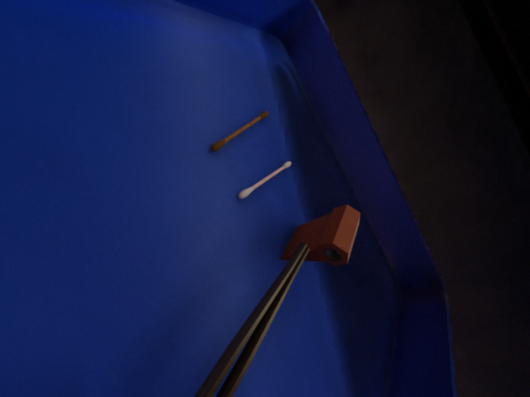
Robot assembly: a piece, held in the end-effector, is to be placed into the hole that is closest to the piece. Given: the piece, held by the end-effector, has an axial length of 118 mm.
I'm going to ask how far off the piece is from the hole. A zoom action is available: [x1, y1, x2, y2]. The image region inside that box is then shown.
[270, 200, 370, 300]
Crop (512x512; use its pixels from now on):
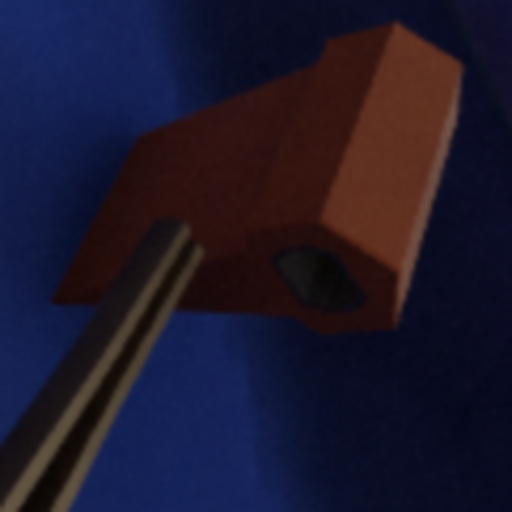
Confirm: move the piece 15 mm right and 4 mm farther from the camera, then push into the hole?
Not yet. Tilt the piece's rear end 4° right, pivoting on its leading end. Then make that move, and slide it straight in.
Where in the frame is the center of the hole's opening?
[318, 280]
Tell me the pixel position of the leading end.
[177, 238]
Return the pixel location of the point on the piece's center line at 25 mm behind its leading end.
[64, 426]
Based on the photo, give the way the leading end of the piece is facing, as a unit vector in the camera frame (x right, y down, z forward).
[0.54, -0.55, 0.64]
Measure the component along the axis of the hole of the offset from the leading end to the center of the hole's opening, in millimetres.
6 mm
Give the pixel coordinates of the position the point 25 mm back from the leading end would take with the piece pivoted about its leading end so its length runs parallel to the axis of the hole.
[80, 435]
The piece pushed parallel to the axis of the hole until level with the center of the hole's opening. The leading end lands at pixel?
[196, 199]
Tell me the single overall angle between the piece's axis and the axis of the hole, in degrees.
4°
